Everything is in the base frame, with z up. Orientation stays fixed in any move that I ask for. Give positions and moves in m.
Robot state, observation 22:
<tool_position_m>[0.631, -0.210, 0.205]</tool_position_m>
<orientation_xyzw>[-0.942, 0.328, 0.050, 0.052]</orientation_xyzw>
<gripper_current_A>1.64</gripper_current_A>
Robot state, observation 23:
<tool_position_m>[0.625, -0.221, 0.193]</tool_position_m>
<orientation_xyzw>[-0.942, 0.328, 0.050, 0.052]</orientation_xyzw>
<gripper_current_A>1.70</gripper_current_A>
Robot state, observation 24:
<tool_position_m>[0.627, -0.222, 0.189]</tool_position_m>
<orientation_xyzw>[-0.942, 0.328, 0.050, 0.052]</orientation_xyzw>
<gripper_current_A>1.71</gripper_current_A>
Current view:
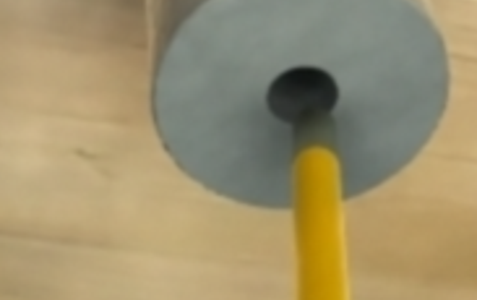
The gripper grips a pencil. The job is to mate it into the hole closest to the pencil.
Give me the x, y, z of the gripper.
[0.627, -0.222, 0.189]
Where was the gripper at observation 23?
[0.625, -0.221, 0.193]
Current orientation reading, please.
[-0.942, 0.328, 0.050, 0.052]
